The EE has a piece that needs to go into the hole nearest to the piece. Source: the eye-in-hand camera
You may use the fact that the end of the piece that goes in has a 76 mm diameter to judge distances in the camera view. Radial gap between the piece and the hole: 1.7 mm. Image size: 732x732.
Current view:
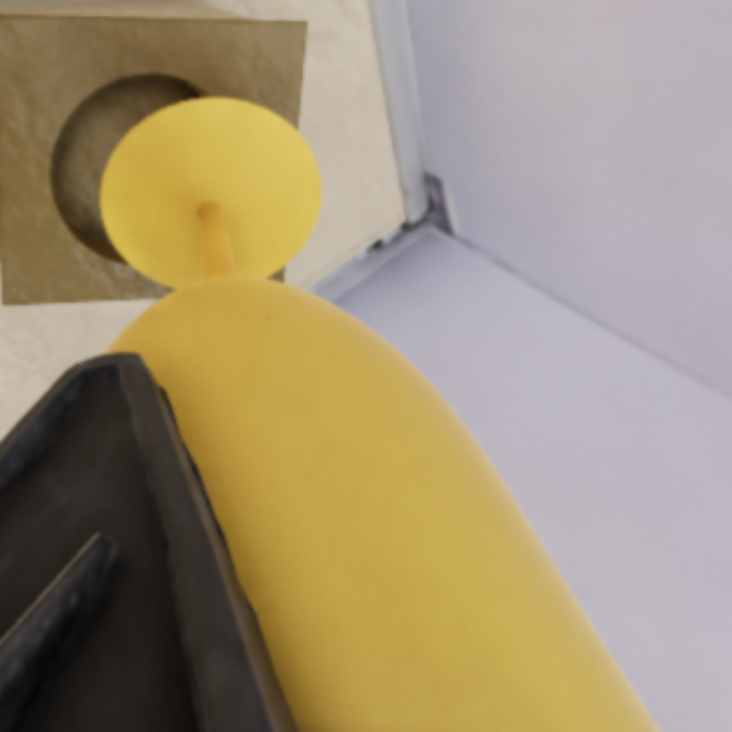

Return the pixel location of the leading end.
(208, 200)
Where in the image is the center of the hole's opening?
(148, 173)
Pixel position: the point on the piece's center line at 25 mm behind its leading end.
(214, 238)
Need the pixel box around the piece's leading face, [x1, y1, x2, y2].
[101, 96, 320, 288]
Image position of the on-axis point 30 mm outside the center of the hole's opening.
(165, 191)
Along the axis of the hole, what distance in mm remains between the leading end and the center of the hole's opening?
Unclear from this far: about 21 to 47 mm. A closer look would settle it.
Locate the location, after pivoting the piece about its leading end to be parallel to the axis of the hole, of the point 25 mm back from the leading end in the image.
(232, 221)
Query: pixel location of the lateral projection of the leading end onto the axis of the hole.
(170, 197)
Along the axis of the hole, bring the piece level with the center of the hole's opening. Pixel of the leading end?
(181, 176)
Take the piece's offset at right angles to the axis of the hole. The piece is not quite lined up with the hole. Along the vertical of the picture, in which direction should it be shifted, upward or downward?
Upward
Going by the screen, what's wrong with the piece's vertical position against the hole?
It's low
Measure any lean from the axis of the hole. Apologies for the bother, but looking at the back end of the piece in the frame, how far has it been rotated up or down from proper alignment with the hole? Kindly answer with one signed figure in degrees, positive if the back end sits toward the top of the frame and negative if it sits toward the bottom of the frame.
-14°
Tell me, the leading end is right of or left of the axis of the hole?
right
